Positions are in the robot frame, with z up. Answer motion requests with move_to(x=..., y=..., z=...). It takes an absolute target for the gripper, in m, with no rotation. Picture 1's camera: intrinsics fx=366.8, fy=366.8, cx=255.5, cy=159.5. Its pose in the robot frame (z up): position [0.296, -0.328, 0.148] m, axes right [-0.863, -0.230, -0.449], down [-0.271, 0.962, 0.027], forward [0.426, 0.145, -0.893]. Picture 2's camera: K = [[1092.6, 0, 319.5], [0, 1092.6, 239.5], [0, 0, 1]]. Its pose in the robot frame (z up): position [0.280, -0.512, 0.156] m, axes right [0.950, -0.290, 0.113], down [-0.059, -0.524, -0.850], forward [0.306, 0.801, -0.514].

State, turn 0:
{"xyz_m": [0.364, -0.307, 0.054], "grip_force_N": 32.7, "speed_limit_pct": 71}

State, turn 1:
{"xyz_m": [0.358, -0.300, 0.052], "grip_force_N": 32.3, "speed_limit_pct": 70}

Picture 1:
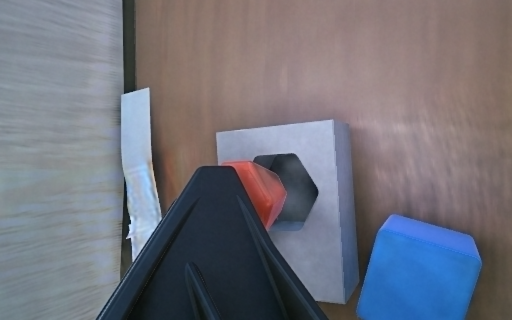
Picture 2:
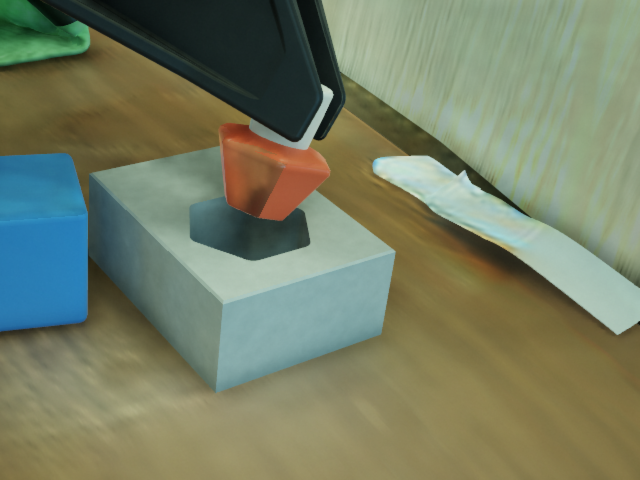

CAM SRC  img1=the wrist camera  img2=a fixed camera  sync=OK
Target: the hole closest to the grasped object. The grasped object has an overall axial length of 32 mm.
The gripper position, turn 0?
[0.364, -0.307, 0.054]

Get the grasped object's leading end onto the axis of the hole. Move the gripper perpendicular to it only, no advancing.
move_to(x=0.357, y=-0.300, z=0.052)
